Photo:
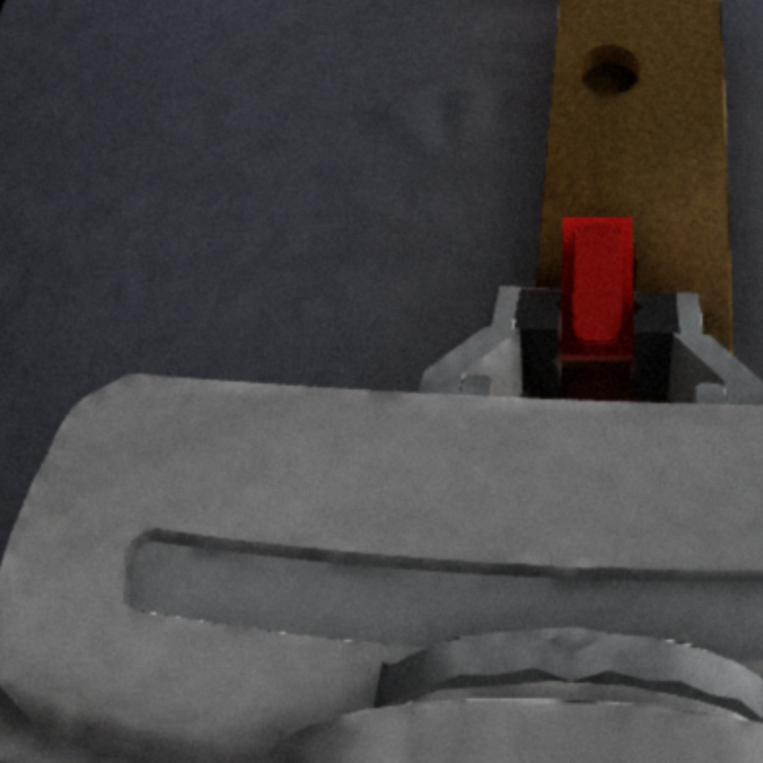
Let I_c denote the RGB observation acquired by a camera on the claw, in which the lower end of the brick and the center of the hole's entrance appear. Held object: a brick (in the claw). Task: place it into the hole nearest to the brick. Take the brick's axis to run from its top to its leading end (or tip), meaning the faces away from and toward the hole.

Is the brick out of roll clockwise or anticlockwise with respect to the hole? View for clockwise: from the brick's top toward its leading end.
anticlockwise
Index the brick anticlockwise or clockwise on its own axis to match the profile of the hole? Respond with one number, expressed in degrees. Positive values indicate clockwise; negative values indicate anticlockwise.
2
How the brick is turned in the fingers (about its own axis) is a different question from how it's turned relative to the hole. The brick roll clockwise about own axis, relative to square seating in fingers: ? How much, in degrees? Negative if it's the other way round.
-2
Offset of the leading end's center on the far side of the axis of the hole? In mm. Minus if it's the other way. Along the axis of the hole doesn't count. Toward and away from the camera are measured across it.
-0.4
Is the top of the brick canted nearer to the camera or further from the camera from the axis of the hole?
nearer
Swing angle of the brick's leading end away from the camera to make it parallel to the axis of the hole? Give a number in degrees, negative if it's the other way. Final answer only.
-13
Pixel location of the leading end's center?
[597, 293]
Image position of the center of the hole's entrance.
[599, 303]
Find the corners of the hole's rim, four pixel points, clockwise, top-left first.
[566, 241], [637, 242], [634, 369], [558, 367]
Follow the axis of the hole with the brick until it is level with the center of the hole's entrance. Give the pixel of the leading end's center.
[598, 305]
